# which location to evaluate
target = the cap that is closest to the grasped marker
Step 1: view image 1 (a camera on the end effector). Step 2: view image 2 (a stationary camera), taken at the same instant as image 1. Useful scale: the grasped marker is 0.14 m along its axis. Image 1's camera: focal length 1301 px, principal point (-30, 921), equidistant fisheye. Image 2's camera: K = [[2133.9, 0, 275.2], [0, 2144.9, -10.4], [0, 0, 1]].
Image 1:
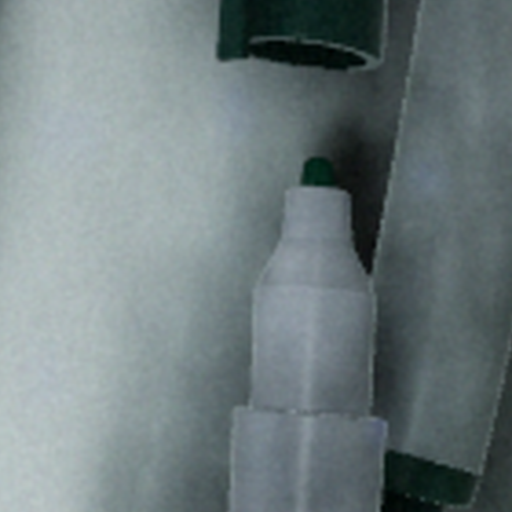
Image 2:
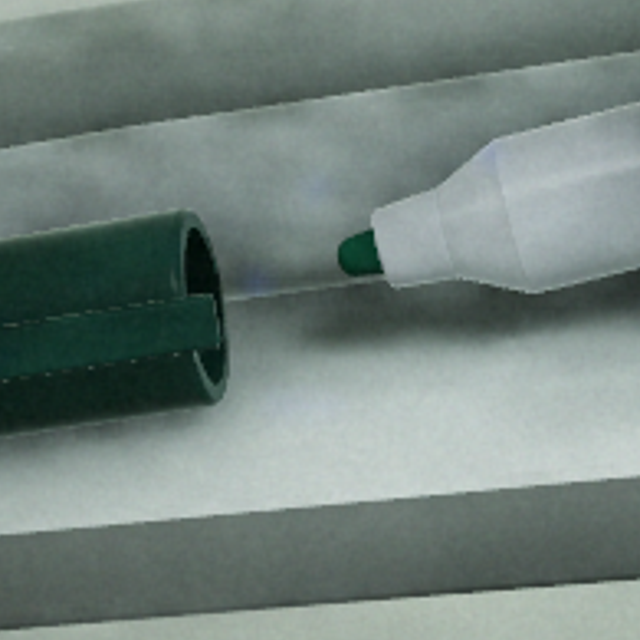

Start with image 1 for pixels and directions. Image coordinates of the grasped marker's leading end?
(318, 157)
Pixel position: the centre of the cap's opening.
(305, 54)
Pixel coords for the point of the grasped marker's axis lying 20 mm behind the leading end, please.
(313, 326)
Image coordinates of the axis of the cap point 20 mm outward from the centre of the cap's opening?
(292, 220)
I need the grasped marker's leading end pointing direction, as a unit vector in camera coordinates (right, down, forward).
[0.01, -0.92, -0.39]
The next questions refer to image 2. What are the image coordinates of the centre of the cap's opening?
(205, 305)
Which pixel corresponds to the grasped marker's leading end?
(338, 260)
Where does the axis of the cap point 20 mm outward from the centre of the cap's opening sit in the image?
(427, 270)
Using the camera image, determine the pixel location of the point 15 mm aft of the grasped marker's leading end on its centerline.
(503, 219)
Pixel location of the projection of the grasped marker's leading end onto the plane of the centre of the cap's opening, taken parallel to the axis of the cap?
(205, 282)
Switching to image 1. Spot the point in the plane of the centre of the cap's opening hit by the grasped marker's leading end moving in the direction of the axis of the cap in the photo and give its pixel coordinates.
(326, 56)
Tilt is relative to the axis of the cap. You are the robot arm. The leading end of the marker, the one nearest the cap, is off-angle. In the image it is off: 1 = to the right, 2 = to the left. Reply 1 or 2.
2
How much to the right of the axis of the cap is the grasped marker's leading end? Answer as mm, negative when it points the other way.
2
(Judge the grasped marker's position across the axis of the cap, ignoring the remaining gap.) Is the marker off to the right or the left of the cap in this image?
The right
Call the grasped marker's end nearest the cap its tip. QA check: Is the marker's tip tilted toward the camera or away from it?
The tip is tilted 3.6° away from the camera.
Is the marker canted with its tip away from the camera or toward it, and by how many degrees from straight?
Tip away from the camera, 3.6°
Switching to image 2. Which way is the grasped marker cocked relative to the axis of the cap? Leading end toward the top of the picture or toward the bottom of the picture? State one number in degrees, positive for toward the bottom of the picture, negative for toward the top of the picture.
5.0
